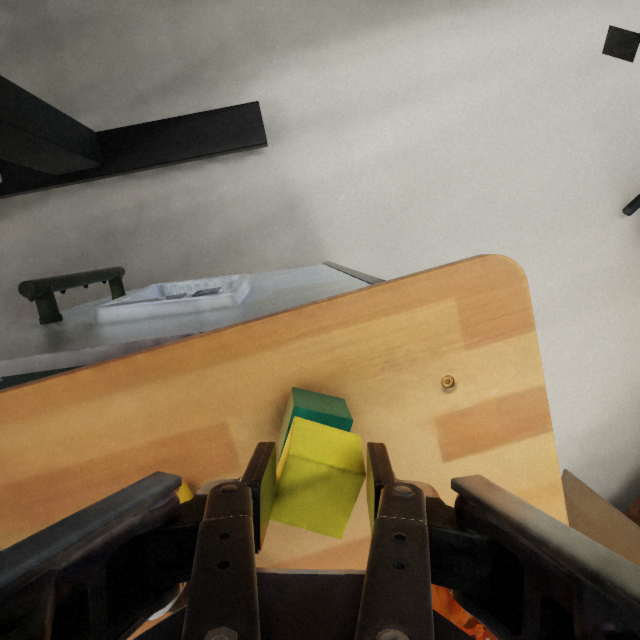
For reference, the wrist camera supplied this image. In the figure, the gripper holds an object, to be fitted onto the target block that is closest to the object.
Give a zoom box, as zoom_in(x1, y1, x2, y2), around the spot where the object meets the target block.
zoom_in(260, 360, 420, 520)
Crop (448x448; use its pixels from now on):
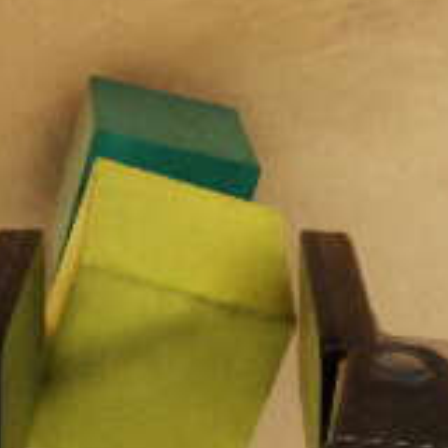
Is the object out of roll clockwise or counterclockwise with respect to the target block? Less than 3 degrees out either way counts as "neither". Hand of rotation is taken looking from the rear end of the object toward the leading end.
neither
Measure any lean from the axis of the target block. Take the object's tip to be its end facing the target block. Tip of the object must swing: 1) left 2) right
1
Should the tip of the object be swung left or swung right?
It should be swung left.
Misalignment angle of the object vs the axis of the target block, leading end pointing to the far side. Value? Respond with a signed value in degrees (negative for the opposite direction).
-3
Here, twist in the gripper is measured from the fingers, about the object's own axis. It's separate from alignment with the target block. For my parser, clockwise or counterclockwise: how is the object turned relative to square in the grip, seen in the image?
clockwise
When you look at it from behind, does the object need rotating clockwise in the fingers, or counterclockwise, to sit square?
counterclockwise
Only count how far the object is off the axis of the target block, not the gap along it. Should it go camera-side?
No.
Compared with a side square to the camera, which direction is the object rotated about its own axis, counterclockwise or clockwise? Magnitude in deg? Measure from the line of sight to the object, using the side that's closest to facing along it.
Clockwise, 15 degrees
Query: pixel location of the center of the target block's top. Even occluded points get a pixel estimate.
[156, 230]
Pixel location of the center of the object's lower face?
[160, 264]
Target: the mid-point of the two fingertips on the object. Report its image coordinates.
[168, 285]
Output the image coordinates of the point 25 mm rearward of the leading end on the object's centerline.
[156, 367]
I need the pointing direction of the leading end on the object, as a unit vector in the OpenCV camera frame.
[0.02, -0.24, 0.97]
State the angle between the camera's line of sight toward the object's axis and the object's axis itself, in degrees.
31 degrees
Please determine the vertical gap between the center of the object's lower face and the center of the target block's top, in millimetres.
18 mm
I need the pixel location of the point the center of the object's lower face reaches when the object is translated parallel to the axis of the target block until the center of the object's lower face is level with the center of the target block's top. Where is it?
[152, 212]
